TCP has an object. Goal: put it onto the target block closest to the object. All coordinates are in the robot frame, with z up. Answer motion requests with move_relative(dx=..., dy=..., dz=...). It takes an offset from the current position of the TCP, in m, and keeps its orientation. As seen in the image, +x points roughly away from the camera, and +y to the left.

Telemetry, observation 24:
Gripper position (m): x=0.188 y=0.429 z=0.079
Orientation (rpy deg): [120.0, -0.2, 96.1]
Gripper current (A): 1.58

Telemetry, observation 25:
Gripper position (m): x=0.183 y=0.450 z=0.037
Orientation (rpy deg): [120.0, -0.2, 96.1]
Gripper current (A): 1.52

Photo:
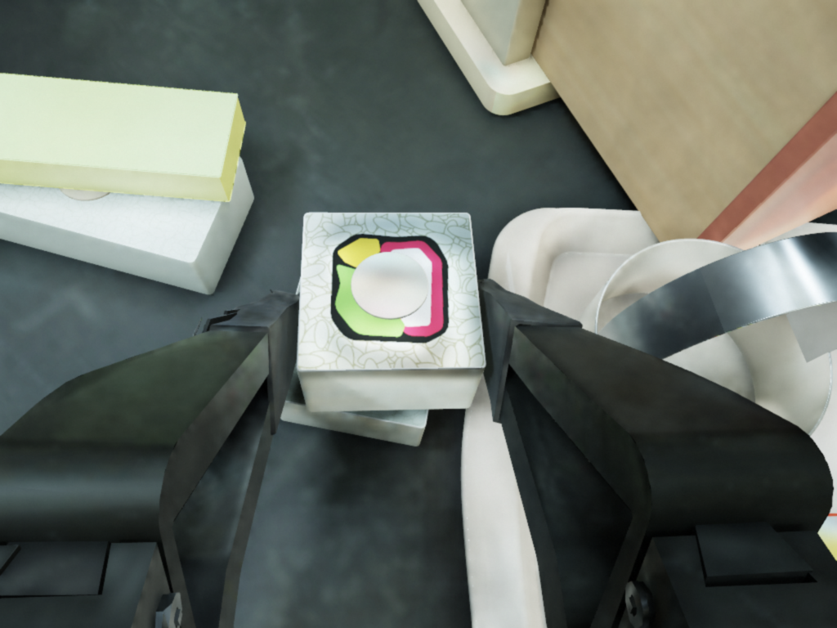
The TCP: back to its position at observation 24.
move_relative(dx=0.005, dy=-0.021, dz=0.042)

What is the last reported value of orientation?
[120.0, -0.2, 96.1]

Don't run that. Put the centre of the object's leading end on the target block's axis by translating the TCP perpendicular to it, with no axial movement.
move_relative(dx=0.000, dy=0.006, dz=0.000)

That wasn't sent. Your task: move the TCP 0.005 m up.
move_relative(dx=0.000, dy=0.000, dz=0.005)
